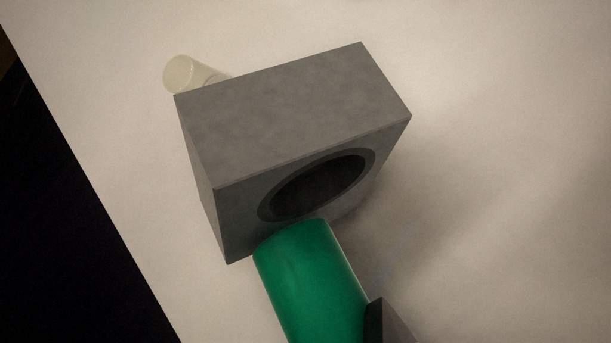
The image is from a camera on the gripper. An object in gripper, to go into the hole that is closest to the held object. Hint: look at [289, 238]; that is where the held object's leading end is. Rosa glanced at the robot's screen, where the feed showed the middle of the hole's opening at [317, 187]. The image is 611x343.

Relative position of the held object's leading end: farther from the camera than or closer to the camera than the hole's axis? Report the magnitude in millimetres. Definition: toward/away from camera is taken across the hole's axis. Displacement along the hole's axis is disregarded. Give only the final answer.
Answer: Farther, 21.1 mm
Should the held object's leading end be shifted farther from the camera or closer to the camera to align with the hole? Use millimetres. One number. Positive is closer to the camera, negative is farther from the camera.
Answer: 21.1
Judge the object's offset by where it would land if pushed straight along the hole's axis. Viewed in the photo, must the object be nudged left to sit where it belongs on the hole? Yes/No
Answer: No
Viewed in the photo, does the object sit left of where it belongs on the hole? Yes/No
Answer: Yes
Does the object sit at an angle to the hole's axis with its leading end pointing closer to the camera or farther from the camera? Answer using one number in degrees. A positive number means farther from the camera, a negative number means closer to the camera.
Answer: 1.2
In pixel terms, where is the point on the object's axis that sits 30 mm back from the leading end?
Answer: [326, 314]
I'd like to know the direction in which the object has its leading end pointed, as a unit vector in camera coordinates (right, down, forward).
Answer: [-0.44, -0.81, 0.39]
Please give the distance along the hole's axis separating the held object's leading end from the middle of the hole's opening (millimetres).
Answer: 5.5 mm
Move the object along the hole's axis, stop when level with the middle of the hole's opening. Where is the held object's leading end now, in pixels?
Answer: [283, 225]
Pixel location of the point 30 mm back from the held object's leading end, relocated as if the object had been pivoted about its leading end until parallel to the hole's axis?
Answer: [326, 314]
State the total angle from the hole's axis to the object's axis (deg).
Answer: 1.2°
